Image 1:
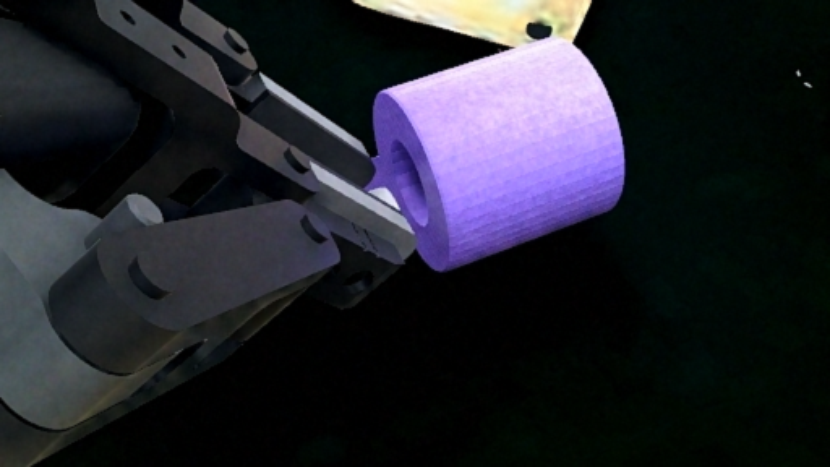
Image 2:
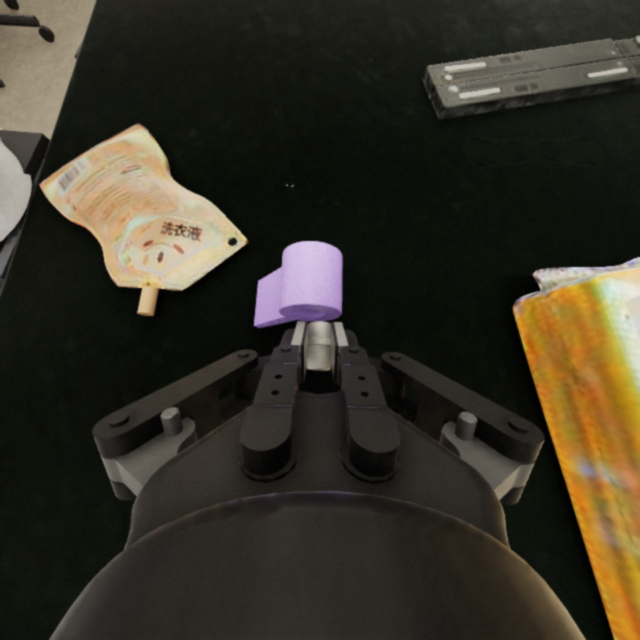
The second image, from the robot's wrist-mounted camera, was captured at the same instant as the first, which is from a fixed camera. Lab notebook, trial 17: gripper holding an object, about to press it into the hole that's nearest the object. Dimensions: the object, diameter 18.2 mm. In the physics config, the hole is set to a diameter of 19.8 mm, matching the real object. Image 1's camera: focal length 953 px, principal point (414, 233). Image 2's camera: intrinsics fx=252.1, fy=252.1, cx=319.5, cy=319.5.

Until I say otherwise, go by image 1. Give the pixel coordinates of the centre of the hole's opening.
(409, 183)
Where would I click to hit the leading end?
(395, 219)
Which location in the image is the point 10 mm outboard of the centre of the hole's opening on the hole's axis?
(366, 198)
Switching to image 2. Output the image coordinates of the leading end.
(320, 323)
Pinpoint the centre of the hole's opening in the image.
(310, 313)
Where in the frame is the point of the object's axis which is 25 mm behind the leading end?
(318, 361)
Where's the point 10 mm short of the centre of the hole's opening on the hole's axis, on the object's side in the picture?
(309, 328)
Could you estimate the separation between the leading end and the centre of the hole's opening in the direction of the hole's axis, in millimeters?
6.2 mm
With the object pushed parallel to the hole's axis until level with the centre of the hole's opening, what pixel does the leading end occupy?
(320, 314)
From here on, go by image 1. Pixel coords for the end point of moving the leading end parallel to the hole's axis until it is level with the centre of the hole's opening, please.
(421, 210)
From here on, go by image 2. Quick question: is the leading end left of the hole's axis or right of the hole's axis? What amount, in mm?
right, 6.7 mm
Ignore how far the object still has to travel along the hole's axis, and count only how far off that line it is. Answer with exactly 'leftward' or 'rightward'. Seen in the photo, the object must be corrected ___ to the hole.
leftward
